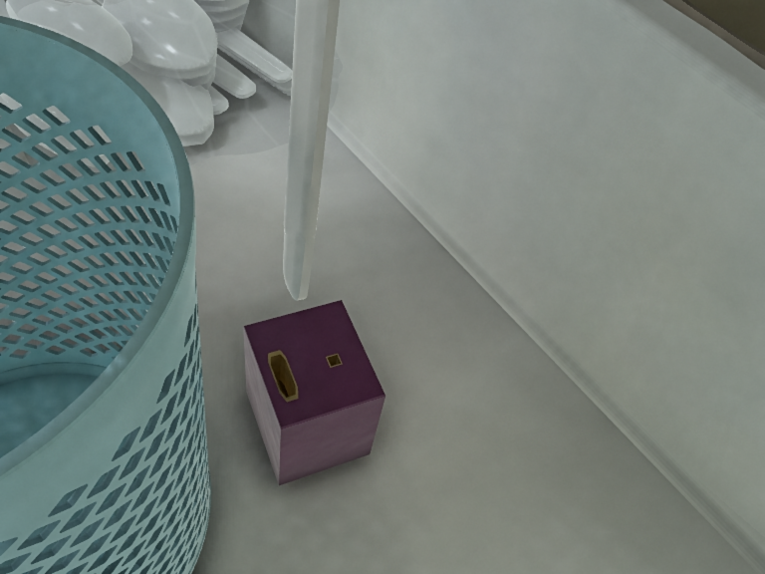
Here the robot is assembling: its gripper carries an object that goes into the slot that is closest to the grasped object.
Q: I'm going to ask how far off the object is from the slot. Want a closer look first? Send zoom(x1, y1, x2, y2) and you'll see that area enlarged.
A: zoom(90, 50, 450, 410)
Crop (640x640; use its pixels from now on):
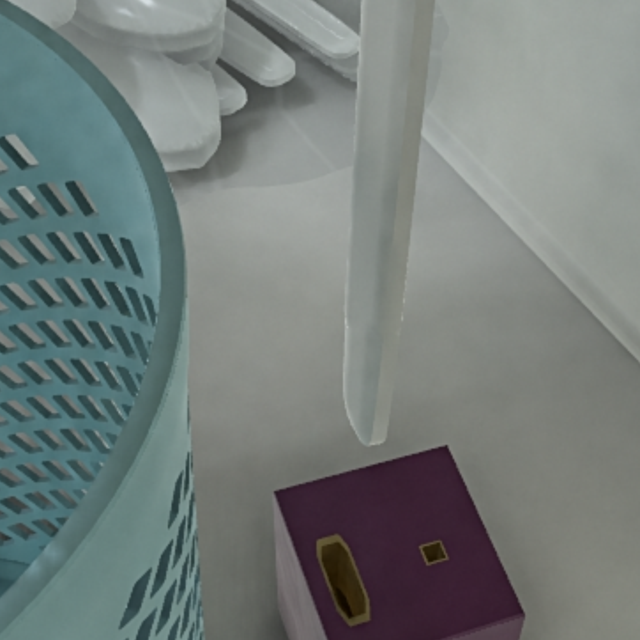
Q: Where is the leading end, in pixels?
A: (362, 431)
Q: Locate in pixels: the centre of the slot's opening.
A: (343, 579)
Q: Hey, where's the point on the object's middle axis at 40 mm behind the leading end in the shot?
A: (390, 100)
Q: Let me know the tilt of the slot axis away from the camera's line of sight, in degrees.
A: 30 degrees
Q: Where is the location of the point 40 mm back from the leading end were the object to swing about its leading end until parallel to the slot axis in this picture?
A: (375, 159)
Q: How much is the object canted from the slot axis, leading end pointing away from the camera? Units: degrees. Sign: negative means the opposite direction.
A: -13
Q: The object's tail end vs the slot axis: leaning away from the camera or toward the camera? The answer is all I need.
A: Away
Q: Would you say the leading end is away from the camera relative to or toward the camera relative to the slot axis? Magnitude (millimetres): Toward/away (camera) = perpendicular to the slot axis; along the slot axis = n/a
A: Toward, 1.0 mm
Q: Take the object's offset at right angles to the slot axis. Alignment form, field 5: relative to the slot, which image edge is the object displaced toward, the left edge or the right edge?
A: Right edge
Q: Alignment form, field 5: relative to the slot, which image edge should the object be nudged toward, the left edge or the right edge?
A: Left edge
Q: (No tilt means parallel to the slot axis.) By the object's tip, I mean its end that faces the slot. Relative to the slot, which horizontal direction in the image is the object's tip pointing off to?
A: Left
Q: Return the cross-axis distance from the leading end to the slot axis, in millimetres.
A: 1.9 mm
